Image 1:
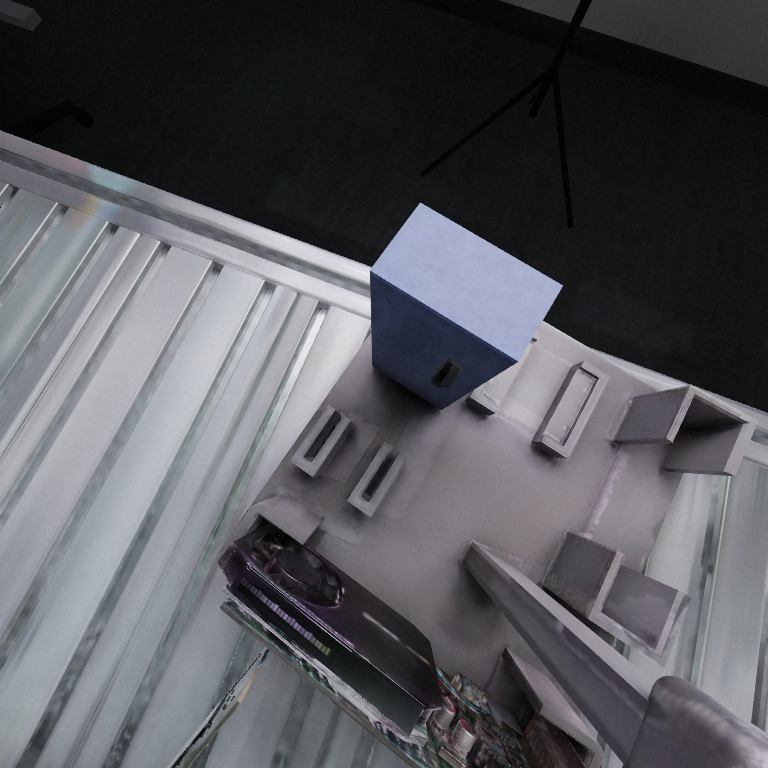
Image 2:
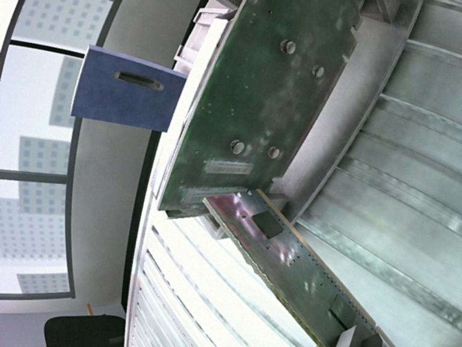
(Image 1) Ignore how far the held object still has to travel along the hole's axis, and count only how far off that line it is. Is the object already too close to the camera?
No

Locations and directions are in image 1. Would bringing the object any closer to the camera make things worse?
No

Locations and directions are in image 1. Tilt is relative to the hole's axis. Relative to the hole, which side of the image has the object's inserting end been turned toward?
Right

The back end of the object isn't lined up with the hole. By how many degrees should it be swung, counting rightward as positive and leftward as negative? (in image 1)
+7°

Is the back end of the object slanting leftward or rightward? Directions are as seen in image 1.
It slants leftward.

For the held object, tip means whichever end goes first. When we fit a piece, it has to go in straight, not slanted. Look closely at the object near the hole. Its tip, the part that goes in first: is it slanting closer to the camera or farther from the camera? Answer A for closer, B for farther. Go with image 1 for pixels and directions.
A

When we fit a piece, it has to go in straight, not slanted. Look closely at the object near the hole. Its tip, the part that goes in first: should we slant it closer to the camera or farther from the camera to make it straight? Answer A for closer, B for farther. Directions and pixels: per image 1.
B

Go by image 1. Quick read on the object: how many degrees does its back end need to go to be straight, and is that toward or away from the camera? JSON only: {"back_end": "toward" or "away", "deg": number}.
{"back_end": "toward", "deg": 9}

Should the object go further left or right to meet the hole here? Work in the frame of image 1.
right
